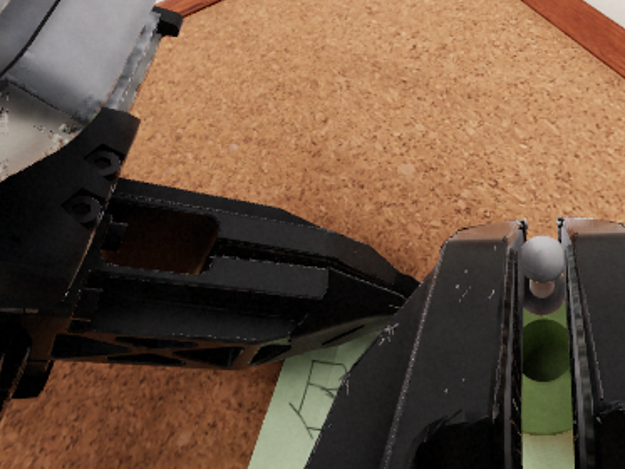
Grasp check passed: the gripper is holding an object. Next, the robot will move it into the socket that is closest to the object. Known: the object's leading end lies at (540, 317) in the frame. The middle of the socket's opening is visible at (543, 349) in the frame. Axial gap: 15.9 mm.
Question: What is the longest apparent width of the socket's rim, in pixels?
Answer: 63 px
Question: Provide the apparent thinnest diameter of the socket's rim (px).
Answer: 60 px
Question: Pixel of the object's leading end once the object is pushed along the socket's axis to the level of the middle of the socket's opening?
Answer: (547, 350)
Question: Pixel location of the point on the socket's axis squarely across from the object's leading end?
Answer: (536, 316)
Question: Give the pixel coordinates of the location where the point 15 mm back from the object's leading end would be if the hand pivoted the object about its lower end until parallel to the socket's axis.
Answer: (532, 278)
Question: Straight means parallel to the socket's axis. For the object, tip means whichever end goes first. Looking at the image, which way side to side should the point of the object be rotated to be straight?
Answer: Right
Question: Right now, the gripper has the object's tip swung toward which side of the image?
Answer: Left
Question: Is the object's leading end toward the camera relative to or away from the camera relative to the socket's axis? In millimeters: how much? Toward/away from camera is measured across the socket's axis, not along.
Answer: toward, 0.3 mm
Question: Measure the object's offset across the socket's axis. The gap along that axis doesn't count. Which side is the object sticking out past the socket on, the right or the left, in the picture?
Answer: right
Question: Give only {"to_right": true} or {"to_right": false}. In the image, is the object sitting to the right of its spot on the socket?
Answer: {"to_right": true}
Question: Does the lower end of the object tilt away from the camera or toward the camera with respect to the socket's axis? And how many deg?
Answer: away, 3 deg
